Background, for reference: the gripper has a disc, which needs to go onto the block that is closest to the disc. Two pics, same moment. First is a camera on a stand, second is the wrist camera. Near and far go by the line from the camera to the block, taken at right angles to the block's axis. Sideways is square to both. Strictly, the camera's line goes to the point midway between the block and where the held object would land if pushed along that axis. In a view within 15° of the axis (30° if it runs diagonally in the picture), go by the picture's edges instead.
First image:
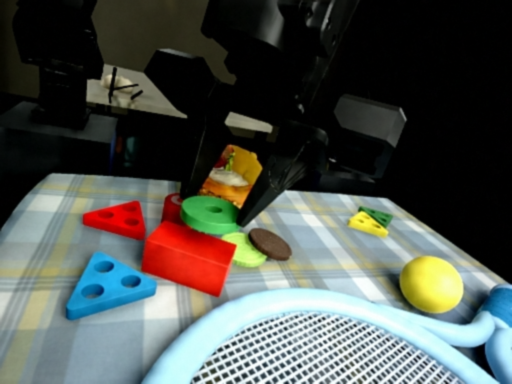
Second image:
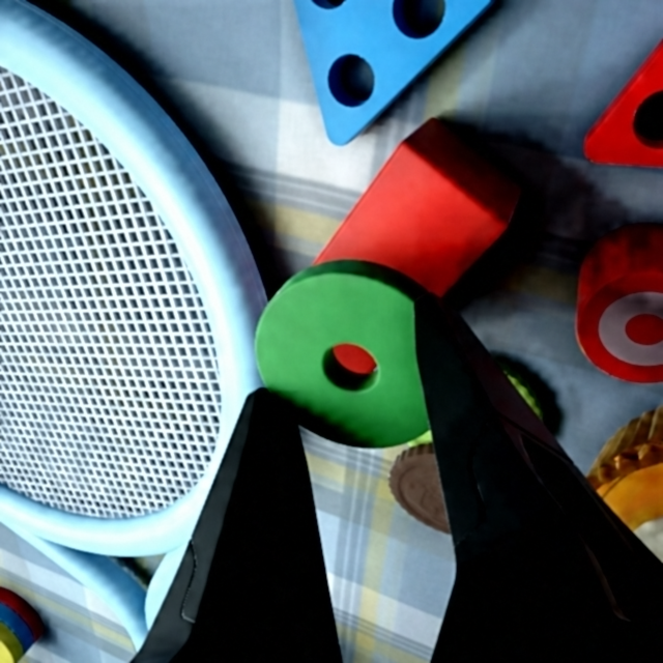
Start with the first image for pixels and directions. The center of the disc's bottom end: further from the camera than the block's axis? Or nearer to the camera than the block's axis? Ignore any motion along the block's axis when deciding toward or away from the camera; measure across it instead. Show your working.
The first image: leading end at (211, 218), block at (194, 241)
The second image: leading end at (359, 349), block at (378, 277)
Let g be the gap along the axis, d the offset away from the first image's camera, and s the offset to the right in the first image
s ≈ 8.1 mm
In the first image it looks 17.8 mm out along the axis: 0.82 g + 0.57 d - 0.01 s = 17.8
In the second image it looks 6.4 mm across the axis (right is positive): 0.99 d + 0.17 s = 6.4
Solving: g = 18.3 mm, d = 5.1 mm
Answer: Further
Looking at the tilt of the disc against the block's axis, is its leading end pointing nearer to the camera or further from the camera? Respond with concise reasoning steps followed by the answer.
If it were straight, the disc would be seen about 60° from end-on
It's seen about 64° from end-on
Its tail end leans 64 - 60 = 4° further from the camera, so its leading end points nearer to the camera
Answer: Nearer
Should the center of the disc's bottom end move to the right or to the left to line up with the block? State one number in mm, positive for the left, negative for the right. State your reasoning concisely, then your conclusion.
Leading end at (211, 218), block at (194, 241)
Gap along the axis ≈ 18.3 mm
Pushed straight on, it lands at (206, 239)
Its miss has a component of 11.3 px to the right
Scale that way ≈ 1.4 px/mm
Offset = 11.3 / 1.4 = 8.1 mm
Answer: +8.1
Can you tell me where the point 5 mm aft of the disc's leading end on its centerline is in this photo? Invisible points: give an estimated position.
(212, 212)
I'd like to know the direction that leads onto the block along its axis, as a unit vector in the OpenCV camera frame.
[-0.27, 0.88, 0.39]
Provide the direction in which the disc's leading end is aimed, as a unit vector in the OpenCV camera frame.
[-0.25, 0.91, 0.33]
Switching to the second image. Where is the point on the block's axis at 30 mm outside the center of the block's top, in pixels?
(333, 336)
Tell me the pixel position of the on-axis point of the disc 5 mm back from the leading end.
(353, 361)
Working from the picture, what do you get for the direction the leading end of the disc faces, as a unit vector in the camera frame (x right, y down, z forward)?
[0.29, -0.49, 0.82]
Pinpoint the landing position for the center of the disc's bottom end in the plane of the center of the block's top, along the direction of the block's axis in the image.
(383, 313)
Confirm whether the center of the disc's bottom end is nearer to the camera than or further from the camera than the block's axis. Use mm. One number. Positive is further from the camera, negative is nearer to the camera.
+7.4
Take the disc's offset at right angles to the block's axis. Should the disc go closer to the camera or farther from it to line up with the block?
Closer
